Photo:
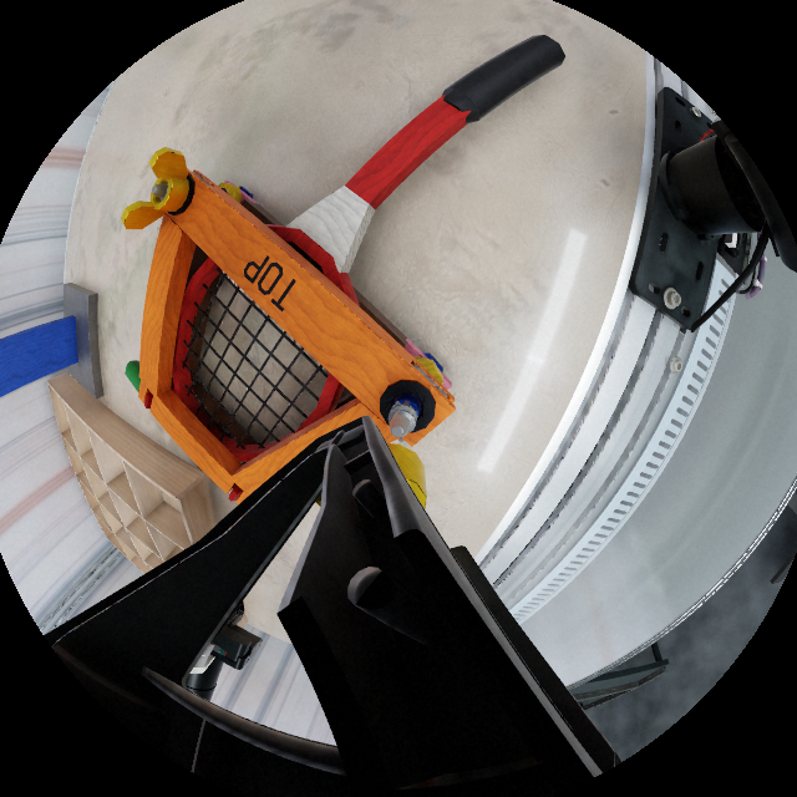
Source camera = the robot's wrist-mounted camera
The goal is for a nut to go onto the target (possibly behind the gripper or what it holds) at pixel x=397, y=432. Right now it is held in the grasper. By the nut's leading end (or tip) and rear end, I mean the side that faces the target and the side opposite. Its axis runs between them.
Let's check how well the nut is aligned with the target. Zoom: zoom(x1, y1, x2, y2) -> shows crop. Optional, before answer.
zoom(310, 410, 440, 540)
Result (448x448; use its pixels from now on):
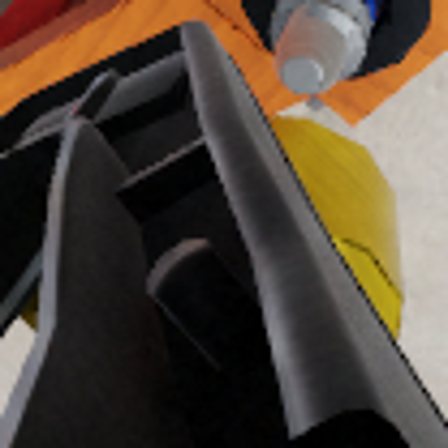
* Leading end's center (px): [271, 211]
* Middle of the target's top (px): [302, 76]
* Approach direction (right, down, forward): [0.17, -0.36, 0.92]
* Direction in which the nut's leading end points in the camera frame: [0.02, -0.43, 0.90]
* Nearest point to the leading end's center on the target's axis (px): [250, 207]
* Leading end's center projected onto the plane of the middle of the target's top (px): [318, 79]
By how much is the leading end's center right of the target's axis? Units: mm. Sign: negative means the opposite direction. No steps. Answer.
2
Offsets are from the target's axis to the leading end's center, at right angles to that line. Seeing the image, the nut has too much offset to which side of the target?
The right
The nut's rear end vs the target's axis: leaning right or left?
Right
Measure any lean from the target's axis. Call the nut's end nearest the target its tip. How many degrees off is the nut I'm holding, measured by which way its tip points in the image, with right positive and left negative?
-10°
